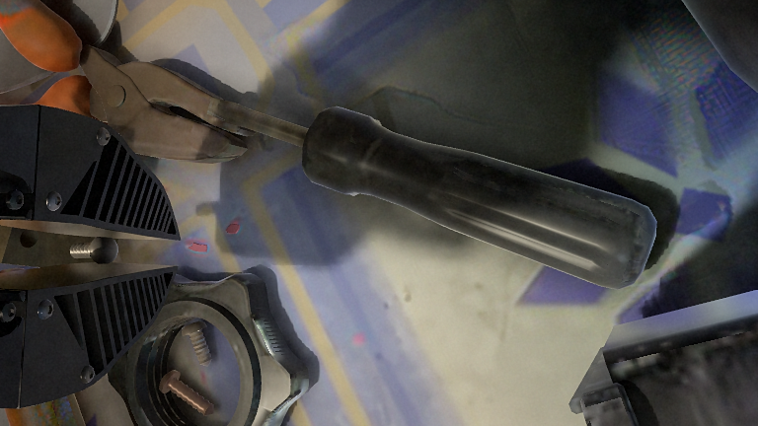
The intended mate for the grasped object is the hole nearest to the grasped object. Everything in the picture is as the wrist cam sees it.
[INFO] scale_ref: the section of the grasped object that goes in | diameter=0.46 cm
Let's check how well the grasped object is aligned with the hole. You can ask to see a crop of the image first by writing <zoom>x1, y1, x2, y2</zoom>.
<zoom>0, 170, 150, 320</zoom>
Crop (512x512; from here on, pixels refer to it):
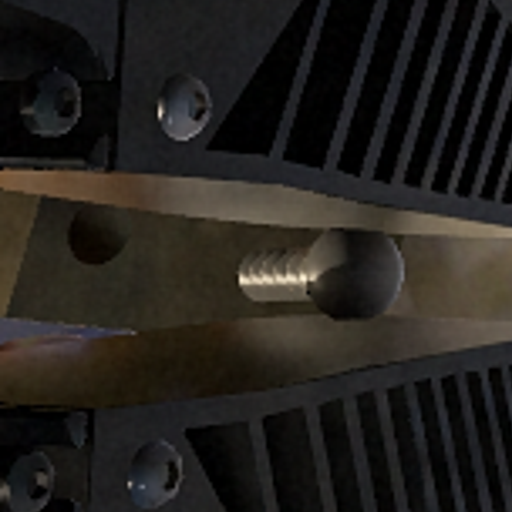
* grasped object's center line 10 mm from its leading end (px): [323, 273]
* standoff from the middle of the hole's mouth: 19 mm
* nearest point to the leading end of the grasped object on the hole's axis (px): [256, 279]

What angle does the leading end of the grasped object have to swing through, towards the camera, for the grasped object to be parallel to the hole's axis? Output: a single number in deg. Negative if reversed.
12
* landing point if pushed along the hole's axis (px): [92, 227]

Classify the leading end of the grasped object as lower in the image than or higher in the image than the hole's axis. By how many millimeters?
0 mm
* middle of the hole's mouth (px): [100, 231]

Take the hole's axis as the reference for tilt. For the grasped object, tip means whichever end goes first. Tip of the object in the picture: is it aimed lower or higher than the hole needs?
lower
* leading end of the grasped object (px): [248, 275]
